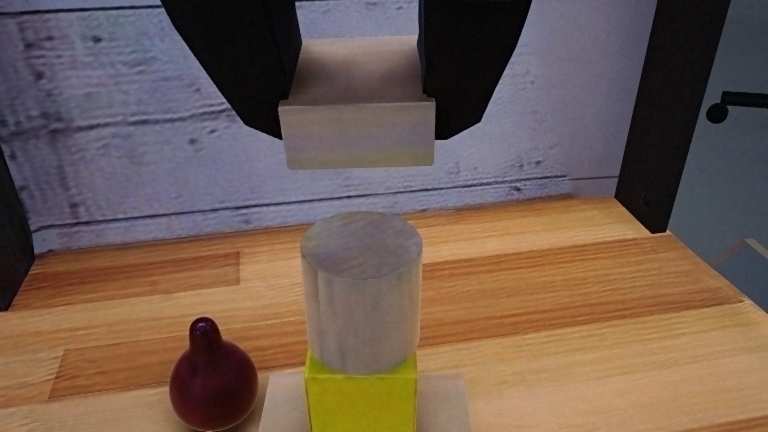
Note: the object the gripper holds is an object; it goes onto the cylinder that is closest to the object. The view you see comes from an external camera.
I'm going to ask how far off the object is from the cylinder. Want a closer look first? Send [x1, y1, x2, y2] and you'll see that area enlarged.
[180, 20, 530, 370]
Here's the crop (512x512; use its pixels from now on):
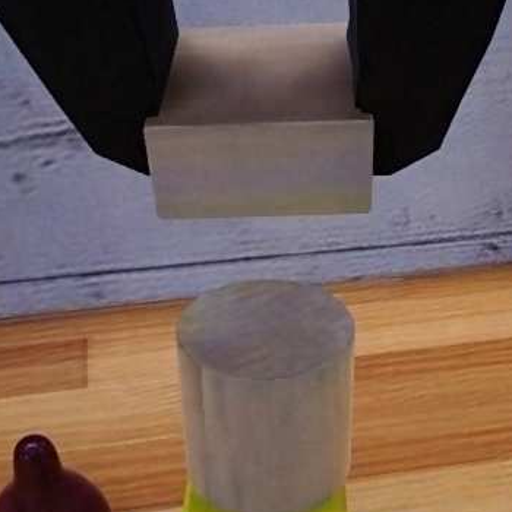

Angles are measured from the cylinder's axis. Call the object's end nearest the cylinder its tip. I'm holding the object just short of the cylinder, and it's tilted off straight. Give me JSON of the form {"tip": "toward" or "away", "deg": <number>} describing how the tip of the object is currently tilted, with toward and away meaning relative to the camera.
{"tip": "away", "deg": 8.4}

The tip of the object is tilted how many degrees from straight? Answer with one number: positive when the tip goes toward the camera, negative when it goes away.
-8.4°

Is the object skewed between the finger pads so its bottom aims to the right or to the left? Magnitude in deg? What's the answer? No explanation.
0.0°

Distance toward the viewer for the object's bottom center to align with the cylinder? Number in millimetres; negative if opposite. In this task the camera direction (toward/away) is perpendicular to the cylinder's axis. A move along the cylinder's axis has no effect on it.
+1.9

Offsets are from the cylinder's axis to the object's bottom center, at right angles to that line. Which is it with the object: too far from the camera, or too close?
Too far from the camera, 1.9 mm.

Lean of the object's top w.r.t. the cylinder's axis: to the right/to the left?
Left

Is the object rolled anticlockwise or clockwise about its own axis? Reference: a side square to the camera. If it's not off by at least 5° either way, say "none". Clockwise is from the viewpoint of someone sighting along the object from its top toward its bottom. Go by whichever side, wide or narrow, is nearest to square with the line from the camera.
none
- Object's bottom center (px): (266, 160)
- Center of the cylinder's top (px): (265, 323)
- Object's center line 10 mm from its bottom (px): (262, 99)
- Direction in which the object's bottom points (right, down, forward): [0.03, 0.77, 0.64]
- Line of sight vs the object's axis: 58.1°
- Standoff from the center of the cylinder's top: 27.9 mm
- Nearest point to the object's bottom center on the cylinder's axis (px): (261, 165)
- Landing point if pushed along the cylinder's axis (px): (269, 316)
